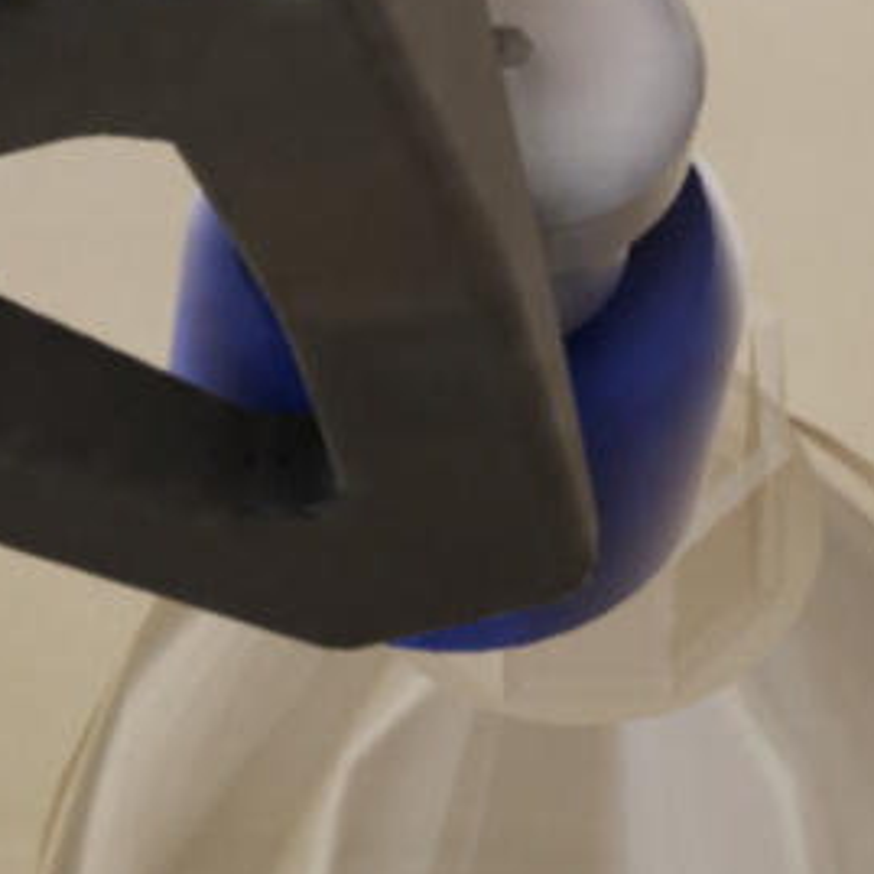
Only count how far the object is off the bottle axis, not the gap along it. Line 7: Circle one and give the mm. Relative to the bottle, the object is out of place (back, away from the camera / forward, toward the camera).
Forward, toward the camera, 4 mm
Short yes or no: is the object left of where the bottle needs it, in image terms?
Yes
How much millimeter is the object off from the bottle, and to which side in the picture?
7 mm to the left
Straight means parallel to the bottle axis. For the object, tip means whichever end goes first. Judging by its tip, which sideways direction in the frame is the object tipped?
Left
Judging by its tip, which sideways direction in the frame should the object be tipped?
Right
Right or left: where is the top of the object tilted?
right
